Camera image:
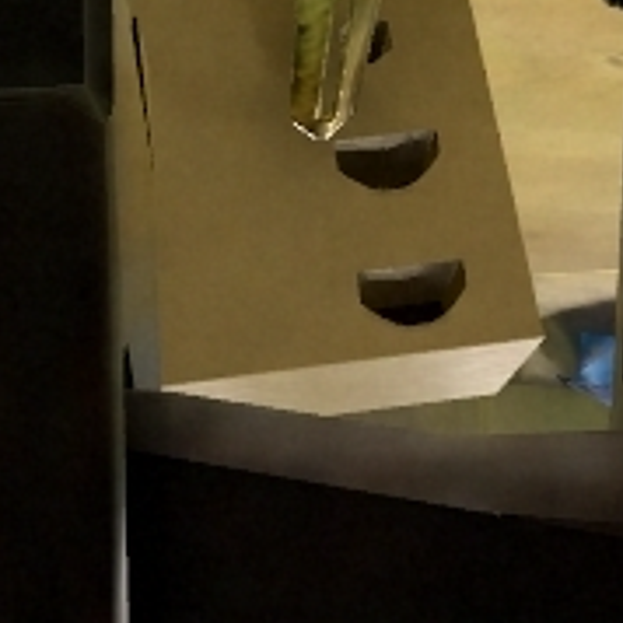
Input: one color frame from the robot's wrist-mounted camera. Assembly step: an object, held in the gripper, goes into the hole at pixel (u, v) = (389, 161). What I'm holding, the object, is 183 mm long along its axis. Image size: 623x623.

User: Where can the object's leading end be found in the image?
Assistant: (322, 137)
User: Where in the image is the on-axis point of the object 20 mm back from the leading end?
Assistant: (329, 86)
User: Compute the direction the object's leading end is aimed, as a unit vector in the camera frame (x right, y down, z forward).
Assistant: [0.04, 0.39, 0.92]
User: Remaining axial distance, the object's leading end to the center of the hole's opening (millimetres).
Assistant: 1.4 mm
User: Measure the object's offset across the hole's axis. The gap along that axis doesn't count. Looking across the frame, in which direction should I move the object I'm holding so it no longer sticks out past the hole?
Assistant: To the right.
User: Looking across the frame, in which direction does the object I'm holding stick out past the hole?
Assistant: To the left.
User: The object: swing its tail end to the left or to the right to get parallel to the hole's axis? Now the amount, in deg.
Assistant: 0°
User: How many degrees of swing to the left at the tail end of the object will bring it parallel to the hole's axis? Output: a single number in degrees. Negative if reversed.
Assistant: 0
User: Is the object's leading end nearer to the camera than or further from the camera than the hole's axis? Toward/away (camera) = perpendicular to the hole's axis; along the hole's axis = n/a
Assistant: Further
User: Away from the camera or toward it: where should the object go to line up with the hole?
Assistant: Toward it
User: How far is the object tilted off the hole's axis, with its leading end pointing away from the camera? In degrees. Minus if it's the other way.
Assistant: 0
